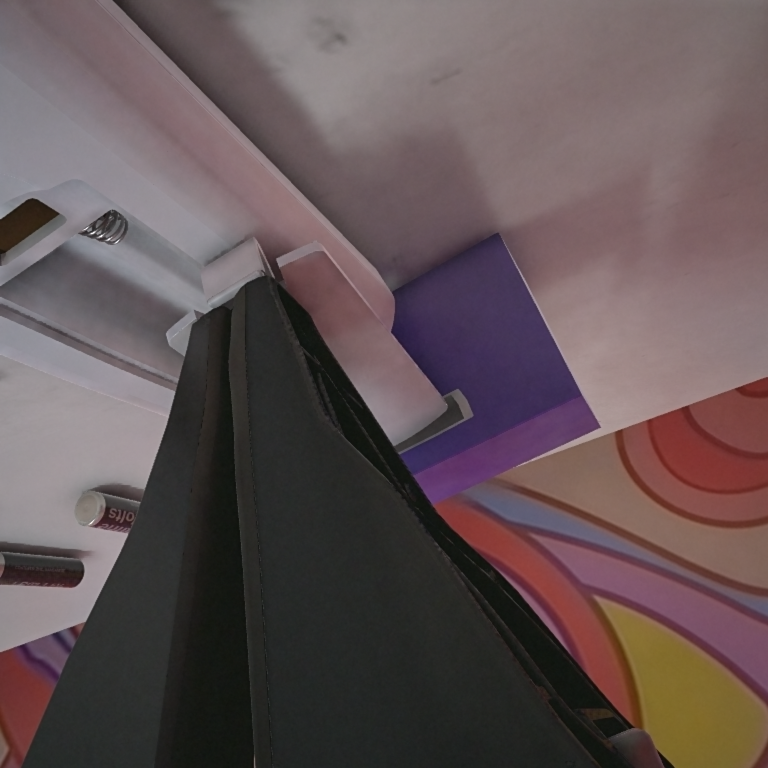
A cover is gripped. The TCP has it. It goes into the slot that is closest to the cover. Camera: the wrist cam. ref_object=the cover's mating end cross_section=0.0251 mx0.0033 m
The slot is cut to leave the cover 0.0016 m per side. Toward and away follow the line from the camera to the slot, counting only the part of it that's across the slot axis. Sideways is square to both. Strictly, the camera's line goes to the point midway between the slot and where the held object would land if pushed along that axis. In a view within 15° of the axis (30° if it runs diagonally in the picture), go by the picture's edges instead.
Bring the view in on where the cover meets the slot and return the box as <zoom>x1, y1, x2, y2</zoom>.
<zoom>130, 160, 570, 600</zoom>
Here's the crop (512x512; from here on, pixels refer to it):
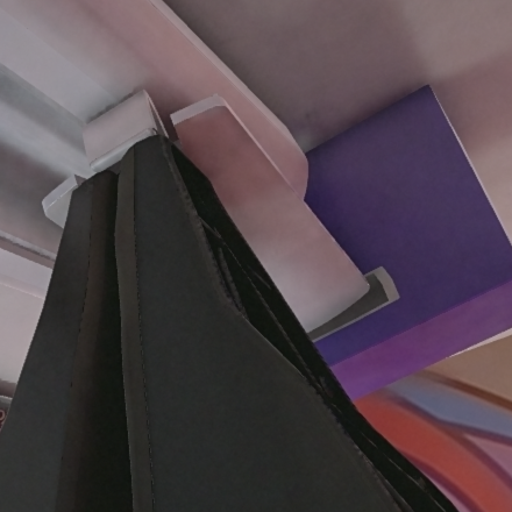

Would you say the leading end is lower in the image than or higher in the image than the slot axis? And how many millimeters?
0.5 mm lower

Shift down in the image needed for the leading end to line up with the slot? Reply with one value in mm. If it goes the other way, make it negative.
-0.5

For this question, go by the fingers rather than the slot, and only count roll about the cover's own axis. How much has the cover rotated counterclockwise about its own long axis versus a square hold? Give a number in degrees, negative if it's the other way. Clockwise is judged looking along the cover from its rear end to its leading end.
2

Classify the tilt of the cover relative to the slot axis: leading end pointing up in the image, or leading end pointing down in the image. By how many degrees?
6 degrees down

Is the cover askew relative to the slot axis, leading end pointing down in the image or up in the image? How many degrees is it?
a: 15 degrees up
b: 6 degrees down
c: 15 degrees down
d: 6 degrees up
b

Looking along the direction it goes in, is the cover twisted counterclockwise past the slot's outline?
Yes.

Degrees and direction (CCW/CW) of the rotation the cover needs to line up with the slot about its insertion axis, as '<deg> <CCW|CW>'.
5 CW

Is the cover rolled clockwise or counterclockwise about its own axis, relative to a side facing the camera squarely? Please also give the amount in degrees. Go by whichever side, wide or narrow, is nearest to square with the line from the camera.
21 degrees clockwise

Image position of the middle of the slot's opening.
(314, 320)

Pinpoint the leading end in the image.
(312, 323)

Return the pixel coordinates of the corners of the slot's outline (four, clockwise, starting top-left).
(244, 337), (376, 271), (389, 302), (254, 369)

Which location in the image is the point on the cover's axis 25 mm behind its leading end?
(256, 270)

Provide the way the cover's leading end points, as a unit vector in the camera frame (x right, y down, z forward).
[0.37, 0.39, 0.84]

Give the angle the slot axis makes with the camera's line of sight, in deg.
27

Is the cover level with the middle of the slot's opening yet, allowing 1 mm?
yes

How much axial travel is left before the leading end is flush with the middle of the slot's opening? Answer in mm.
0.5 mm

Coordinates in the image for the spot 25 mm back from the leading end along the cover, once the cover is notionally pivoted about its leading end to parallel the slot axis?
(248, 286)

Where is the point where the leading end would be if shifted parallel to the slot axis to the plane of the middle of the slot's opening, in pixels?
(313, 323)

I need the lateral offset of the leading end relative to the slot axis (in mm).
0.5
